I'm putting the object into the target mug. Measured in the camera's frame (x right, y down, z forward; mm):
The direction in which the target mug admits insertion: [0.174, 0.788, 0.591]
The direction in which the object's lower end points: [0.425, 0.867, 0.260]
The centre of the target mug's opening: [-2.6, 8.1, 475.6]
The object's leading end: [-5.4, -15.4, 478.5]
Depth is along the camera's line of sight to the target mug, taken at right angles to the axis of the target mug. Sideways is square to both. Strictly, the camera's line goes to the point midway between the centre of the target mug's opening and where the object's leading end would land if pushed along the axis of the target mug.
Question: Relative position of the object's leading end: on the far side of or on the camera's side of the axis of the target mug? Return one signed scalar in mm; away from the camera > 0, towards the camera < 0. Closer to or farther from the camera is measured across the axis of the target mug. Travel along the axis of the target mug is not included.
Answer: 16.3

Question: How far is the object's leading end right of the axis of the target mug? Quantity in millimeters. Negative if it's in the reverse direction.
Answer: 2.5

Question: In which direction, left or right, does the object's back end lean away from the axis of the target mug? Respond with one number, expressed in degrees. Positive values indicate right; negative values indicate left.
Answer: -13

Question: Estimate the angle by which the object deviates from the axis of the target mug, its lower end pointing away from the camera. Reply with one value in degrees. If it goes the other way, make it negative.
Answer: -21
